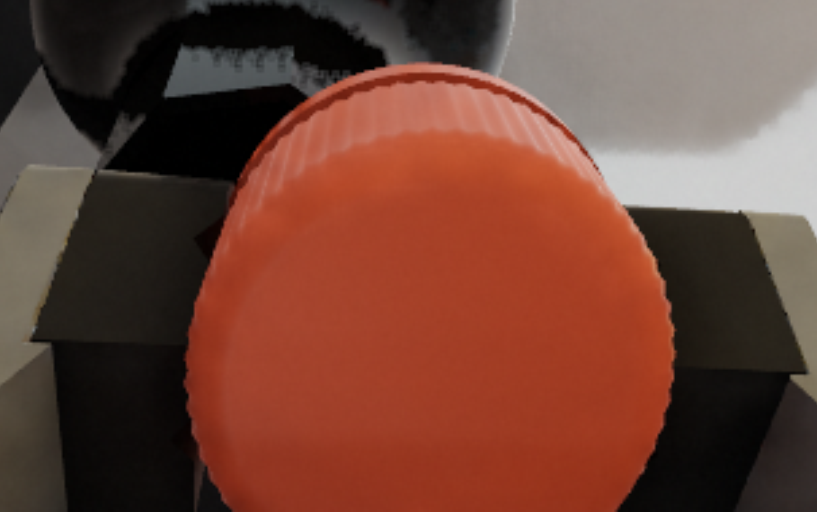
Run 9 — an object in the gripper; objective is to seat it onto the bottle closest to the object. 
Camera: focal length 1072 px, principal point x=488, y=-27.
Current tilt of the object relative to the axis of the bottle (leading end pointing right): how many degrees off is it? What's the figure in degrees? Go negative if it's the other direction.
2
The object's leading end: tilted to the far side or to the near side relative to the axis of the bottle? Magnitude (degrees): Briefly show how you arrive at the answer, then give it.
If it were straight, the object would be seen about 34° from end-on
It's seen about 20° from end-on
Its rear end leans 34 - 20 = 14° to the near side, so its leading end points to the far side
So: 14 degrees to the far side
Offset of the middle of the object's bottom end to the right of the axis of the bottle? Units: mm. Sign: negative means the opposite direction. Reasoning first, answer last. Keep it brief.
Leading end at x=420, y=255, bottle at x=249, y=221
Gap along the axis ≈ 5.0 mm
Pushed straight on, it lands at x=416, y=220
Its miss has a component of 166.8 px right
Scale that way ≈ 12.42 px/mm
Offset = 166.8 / 12.42 = 13.4 mm
So: 13.4
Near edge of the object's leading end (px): x=425, y=62
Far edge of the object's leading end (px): x=415, y=442
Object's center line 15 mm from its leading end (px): x=431, y=336
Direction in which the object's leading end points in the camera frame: [-0.11, -0.08, 0.99]
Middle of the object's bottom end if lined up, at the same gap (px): x=243, y=258
